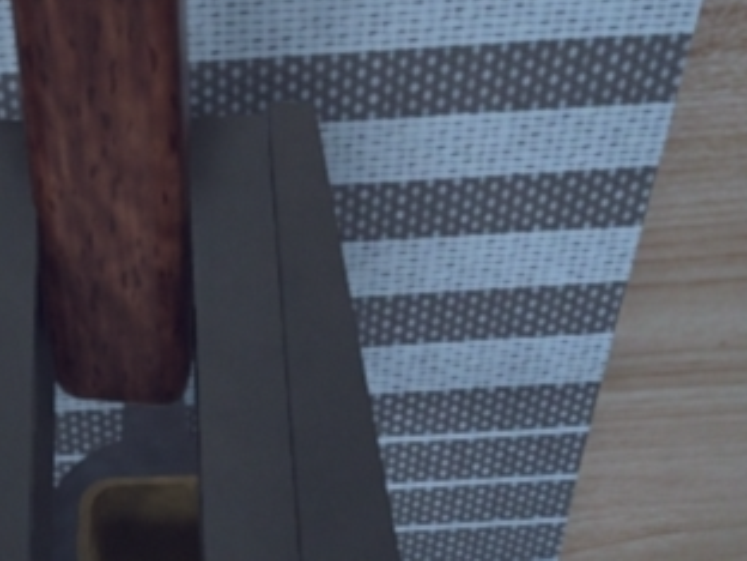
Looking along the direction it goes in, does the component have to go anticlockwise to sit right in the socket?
Yes
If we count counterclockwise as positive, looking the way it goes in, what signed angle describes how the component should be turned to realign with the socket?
8°
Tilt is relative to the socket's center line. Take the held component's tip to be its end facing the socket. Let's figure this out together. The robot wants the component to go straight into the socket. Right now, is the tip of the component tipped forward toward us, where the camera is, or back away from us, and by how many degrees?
Back away from us, 2 degrees.
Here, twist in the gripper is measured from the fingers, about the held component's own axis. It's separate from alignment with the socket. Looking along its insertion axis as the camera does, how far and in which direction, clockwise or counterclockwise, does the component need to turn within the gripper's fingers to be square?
It needs to turn 8° counterclockwise in the fingers.
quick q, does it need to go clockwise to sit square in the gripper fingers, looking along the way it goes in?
no
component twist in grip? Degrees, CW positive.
+8°
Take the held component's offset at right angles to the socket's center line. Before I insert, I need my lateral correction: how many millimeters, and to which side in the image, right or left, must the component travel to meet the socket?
2.2 mm, right
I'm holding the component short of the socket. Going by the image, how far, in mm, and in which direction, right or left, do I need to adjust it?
2.2 mm, right
